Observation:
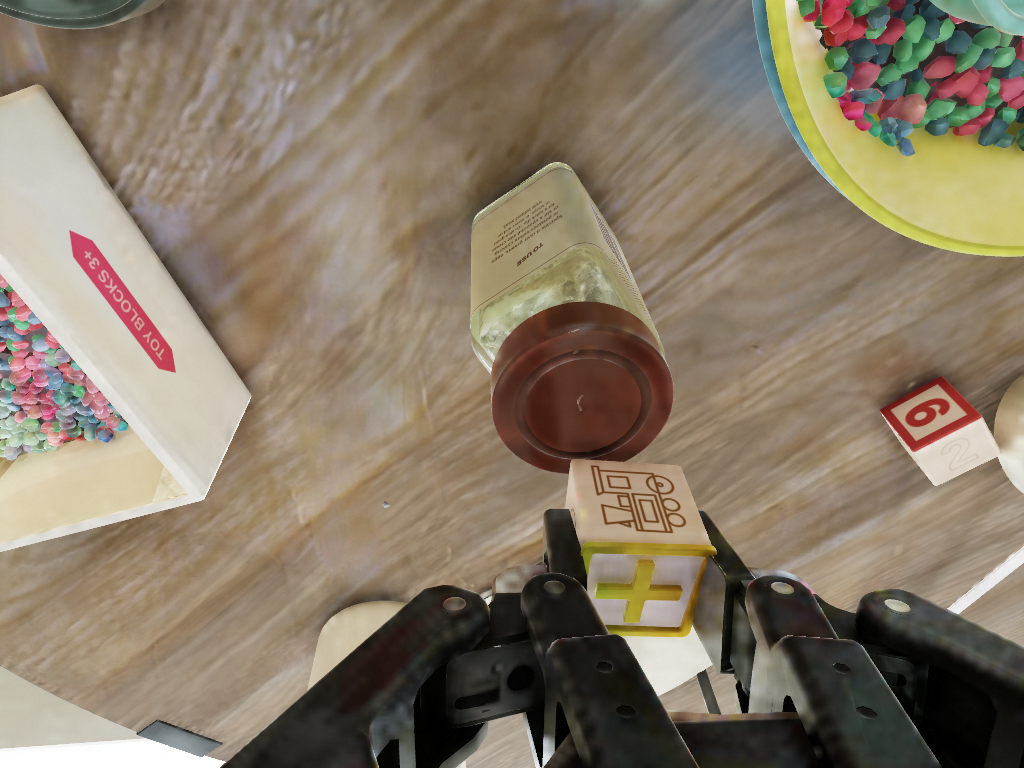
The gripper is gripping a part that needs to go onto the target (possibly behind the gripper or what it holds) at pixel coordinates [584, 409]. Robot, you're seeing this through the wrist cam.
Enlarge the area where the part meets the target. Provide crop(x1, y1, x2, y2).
crop(460, 240, 860, 640)
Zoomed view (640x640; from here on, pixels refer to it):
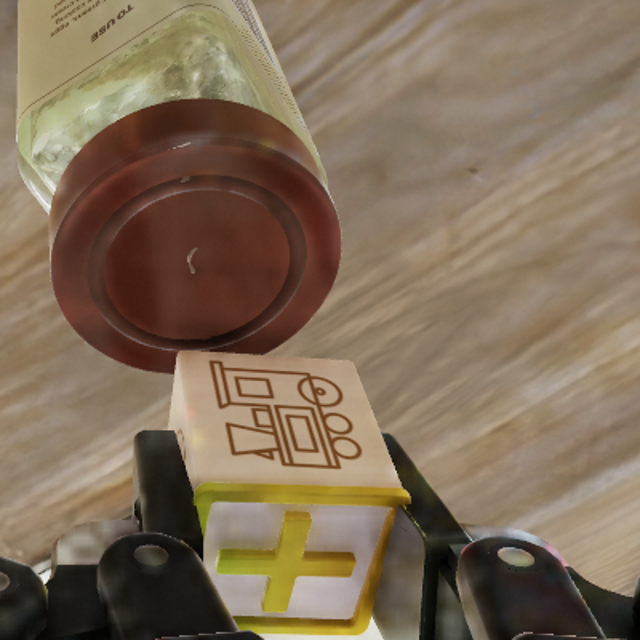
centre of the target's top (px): (198, 271)
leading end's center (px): (253, 422)
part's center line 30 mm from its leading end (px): (284, 568)
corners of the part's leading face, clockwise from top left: (176, 347), (355, 354), (323, 491), (160, 486)
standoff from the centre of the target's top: 5 mm
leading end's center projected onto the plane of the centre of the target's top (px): (248, 402)
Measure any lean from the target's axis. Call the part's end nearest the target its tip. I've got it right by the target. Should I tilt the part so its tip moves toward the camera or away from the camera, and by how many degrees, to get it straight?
Tip toward the camera, 6°
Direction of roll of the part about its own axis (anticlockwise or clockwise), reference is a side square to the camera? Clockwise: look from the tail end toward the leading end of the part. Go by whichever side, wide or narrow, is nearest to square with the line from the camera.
clockwise
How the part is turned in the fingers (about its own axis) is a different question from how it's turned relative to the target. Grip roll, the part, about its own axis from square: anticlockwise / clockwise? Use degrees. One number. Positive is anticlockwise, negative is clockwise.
-2
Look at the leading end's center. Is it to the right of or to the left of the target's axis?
right
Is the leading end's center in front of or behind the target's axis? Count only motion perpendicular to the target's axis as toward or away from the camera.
behind
